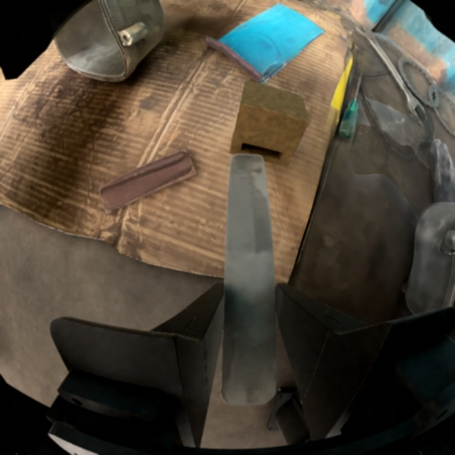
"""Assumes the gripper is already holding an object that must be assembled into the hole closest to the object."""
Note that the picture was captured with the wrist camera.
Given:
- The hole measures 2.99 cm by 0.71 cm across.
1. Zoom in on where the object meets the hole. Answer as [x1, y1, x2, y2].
[140, 140, 290, 290]
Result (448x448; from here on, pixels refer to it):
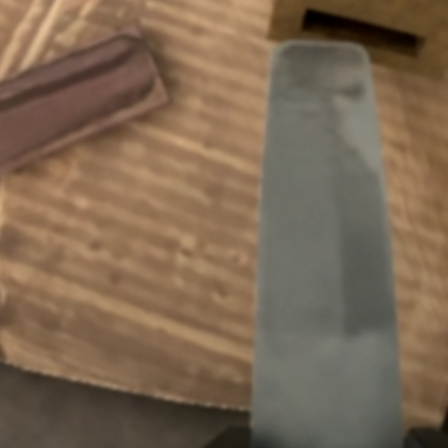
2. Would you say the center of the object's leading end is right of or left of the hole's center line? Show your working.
Leading end at [320, 43], hole at [363, 33]
Gap along the axis ≈ 4.0 mm
Pushed straight in, it lands at [322, 32]
Its miss has a component of 41.3 px left
Scale that way ≈ 4.21 px/mm
Offset = 41.3 / 4.21 = 9.8 mm
Answer: left
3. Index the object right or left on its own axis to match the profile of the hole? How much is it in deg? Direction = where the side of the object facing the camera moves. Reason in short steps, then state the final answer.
Across its leading end, its midline runs from [280, 41] to [361, 45]
Matched to the hole, that would run from [281, 37] to [359, 49]
So it's rolled about 8° left
Answer: 8 deg right
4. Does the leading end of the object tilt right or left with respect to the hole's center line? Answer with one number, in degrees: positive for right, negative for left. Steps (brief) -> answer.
Leading end at [320, 43]
50 mm back along its center line: [327, 224]
If it were straight, that would be at [299, 212]
The difference has a component of 27.8 px right
At about 5.28 px/mm, that's 27.8 / 5.28 = 5.3 mm
Its rear end leans asin(5.3 / 50) = 6° that way, so its leading end points left
Answer: -6
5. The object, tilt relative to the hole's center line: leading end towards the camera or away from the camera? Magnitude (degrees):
4 deg towards
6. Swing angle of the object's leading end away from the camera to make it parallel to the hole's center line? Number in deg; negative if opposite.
4
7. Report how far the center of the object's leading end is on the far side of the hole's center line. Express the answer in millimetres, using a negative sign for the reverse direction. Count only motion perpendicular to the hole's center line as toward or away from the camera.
1.0
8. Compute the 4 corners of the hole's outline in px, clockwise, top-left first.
[305, 7], [427, 37], [418, 58], [299, 30]
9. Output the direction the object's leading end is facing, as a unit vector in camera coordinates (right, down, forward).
[0.03, -0.88, 0.47]
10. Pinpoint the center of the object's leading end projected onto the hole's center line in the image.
[363, 43]
